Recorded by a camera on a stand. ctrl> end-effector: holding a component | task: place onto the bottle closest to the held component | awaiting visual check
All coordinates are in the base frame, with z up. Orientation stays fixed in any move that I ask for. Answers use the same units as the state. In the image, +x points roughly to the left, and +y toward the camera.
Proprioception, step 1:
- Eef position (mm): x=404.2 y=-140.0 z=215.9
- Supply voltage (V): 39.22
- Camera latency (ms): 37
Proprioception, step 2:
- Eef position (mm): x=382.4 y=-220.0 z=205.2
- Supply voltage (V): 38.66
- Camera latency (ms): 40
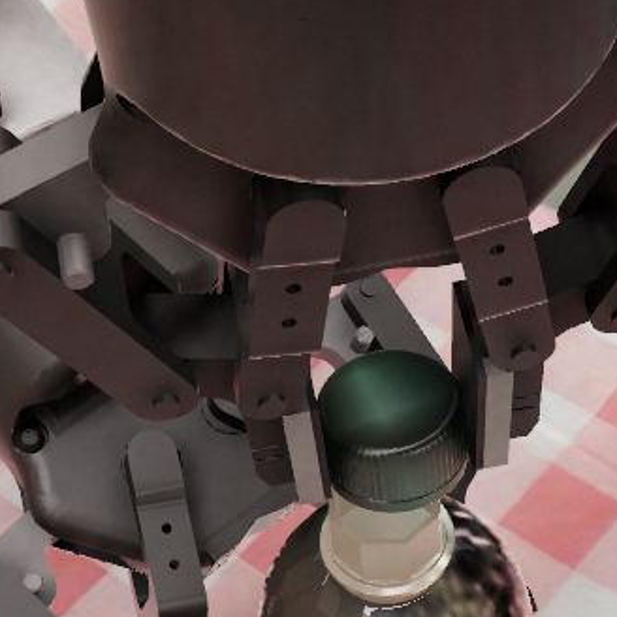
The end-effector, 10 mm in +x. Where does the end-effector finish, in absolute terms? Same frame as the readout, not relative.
x=392.4 y=-220.0 z=205.2
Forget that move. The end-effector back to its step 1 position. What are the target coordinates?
x=404.2 y=-140.0 z=215.9
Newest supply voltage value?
38.66 V
